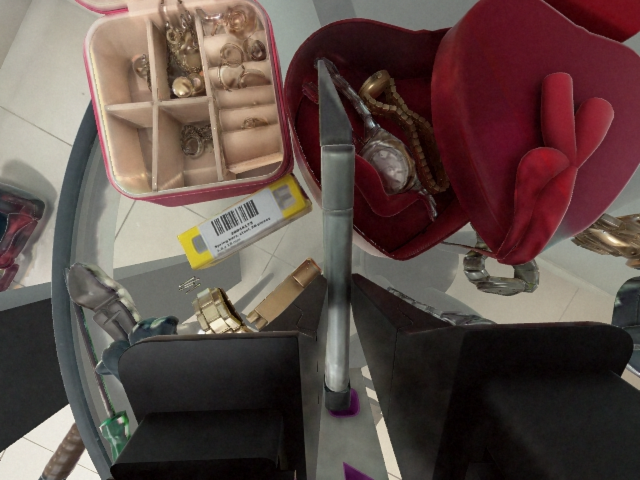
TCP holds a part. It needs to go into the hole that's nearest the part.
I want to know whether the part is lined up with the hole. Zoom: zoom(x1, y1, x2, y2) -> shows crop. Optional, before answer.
zoom(270, 320, 390, 440)
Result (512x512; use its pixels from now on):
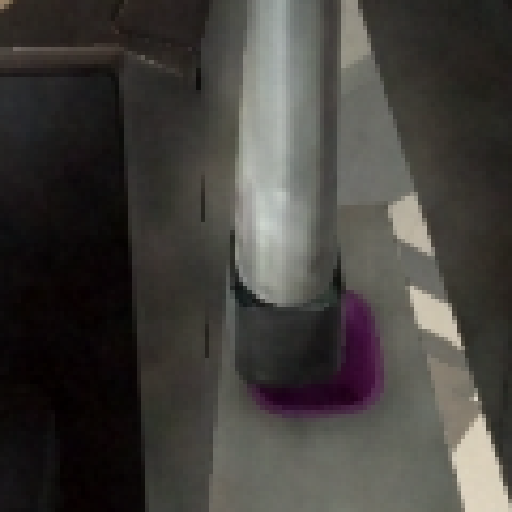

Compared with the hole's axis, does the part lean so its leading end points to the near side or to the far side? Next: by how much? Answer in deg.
1° to the near side
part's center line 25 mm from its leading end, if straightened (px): [281, 198]
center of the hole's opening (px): [312, 348]
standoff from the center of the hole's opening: 1.8 mm

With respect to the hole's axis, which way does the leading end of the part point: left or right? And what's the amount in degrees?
1° left

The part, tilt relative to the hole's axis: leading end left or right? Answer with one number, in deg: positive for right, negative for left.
-1
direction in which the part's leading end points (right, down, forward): [0.02, 0.94, 0.33]
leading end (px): [285, 339]
